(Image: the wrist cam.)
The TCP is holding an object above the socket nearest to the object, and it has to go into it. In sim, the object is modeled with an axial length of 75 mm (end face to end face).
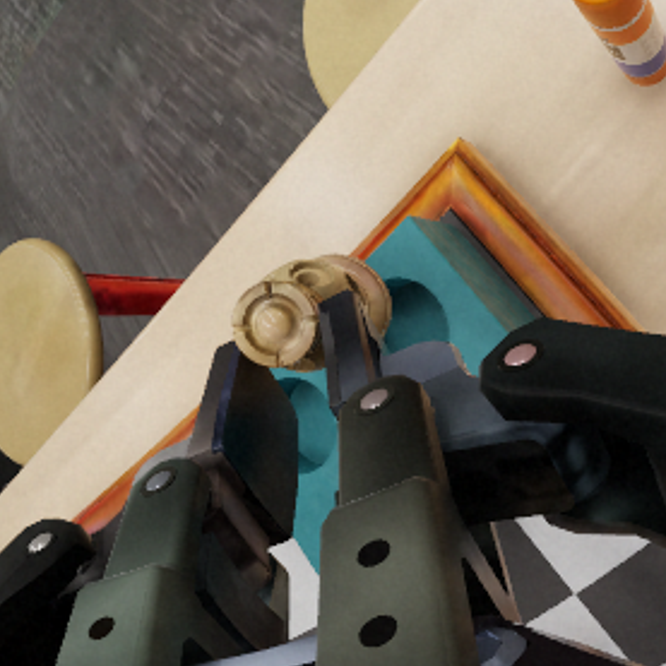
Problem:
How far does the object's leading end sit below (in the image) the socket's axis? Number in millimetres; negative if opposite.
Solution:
-7.4
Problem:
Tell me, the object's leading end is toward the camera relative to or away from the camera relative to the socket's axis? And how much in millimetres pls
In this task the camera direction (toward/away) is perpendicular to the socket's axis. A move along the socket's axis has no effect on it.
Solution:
Away, 7.3 mm
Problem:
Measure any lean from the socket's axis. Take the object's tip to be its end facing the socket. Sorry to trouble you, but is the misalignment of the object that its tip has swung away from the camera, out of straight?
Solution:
Yes
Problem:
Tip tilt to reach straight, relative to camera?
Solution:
24° toward the camera.
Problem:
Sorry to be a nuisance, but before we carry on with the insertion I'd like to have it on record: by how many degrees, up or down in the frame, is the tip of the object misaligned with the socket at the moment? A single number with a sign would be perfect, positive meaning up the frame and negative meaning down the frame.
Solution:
+2°
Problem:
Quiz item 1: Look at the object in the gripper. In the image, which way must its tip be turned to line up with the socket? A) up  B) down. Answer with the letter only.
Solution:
B
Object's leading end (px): [336, 308]
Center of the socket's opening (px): [397, 332]
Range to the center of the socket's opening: 21.3 cm
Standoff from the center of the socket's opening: 21.7 mm
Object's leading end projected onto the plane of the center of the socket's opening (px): [376, 308]
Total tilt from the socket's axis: 24 degrees
